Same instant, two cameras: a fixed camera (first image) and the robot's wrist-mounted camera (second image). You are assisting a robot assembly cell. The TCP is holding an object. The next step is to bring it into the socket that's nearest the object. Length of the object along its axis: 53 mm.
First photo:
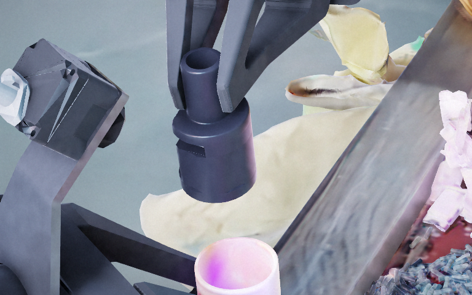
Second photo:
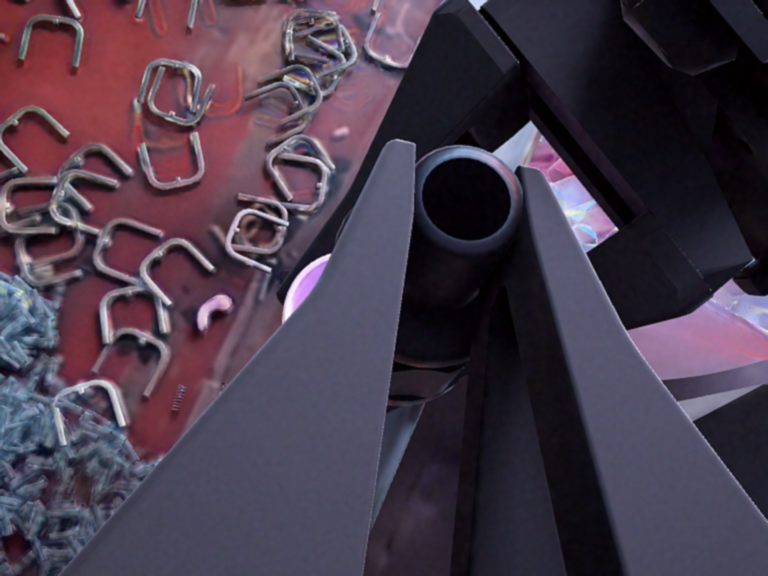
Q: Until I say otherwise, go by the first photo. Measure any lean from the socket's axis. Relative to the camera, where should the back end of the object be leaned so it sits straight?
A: Away from the camera

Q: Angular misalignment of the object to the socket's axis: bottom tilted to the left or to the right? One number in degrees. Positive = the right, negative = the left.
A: 1

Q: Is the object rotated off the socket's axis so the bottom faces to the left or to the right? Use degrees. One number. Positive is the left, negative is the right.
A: -1

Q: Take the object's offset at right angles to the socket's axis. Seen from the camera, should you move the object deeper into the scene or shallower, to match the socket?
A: Shallower

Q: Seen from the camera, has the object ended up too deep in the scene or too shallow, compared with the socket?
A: Too deep

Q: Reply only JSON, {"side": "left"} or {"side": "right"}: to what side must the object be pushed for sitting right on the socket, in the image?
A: {"side": "right"}

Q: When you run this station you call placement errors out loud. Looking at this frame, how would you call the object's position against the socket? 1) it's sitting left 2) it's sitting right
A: 1
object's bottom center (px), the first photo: (218, 178)
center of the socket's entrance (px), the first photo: (236, 263)
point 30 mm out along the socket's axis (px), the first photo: (229, 198)
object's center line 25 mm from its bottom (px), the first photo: (211, 124)
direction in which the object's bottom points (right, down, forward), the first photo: [0.10, 0.75, 0.66]
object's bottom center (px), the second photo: (397, 328)
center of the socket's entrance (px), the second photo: (356, 320)
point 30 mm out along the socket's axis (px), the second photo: (372, 289)
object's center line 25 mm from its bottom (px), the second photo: (423, 279)
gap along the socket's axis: 3.35 cm
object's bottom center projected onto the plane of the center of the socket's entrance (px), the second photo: (375, 356)
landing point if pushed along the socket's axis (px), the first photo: (226, 250)

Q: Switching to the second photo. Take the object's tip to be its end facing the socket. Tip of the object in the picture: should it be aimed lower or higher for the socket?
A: higher

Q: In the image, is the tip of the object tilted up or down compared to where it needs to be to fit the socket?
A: down
